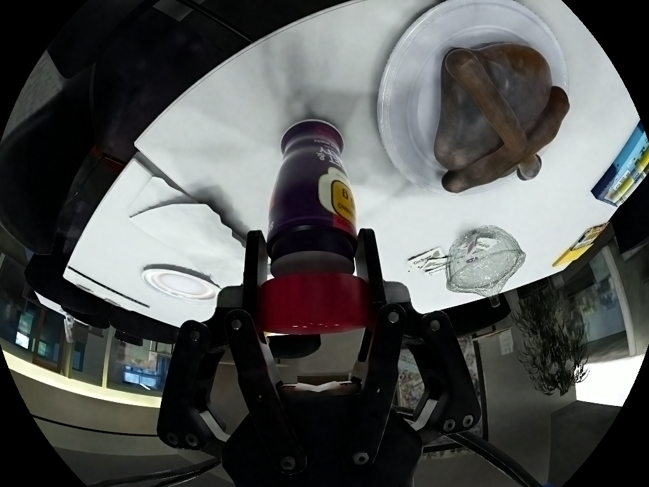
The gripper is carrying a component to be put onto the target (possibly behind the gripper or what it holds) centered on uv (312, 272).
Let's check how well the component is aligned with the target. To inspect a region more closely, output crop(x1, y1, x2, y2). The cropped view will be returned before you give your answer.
crop(260, 230, 410, 380)
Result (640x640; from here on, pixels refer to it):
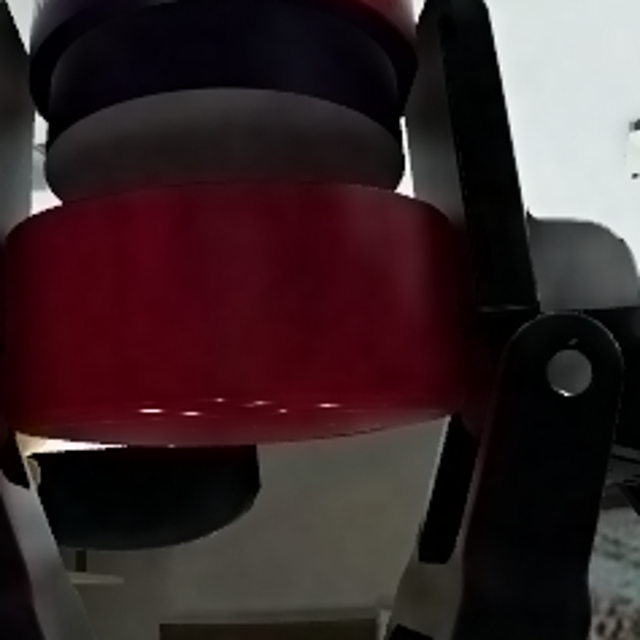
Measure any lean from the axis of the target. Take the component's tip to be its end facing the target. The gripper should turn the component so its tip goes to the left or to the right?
So the tip goes to the right.
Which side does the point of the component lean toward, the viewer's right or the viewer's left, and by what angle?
The viewer's left, 2°
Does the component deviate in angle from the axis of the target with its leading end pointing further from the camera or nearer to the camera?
Nearer
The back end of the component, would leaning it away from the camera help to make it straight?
No
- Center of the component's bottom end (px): (228, 248)
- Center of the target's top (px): (224, 180)
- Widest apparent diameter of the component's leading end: 449 px
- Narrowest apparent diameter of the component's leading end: 113 px
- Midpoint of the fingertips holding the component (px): (219, 10)
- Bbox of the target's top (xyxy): [44, 89, 402, 246]
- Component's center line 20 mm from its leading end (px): (236, 424)
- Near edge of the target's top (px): (223, 87)
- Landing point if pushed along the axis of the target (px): (227, 182)
